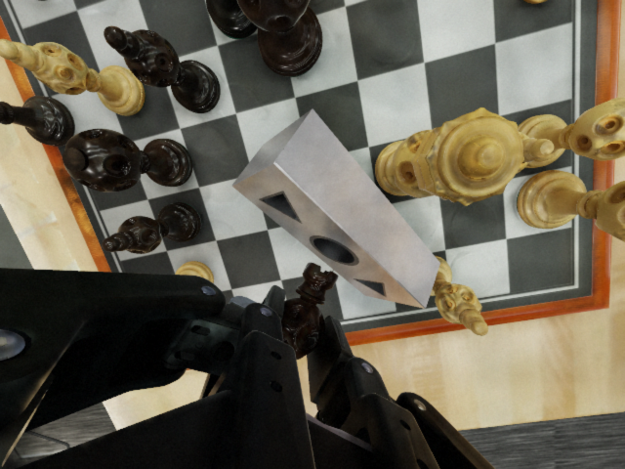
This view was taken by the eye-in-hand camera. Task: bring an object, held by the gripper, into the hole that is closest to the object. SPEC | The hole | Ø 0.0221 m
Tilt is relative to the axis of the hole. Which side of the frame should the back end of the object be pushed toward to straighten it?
Left

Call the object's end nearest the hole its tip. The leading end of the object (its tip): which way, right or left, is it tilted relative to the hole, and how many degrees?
Left, 2.9°

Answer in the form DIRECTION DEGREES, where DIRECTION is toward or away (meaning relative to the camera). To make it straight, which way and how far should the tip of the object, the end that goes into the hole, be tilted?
away 11.2

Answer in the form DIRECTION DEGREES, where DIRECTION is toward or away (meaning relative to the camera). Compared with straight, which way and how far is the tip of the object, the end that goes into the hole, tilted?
toward 11.2
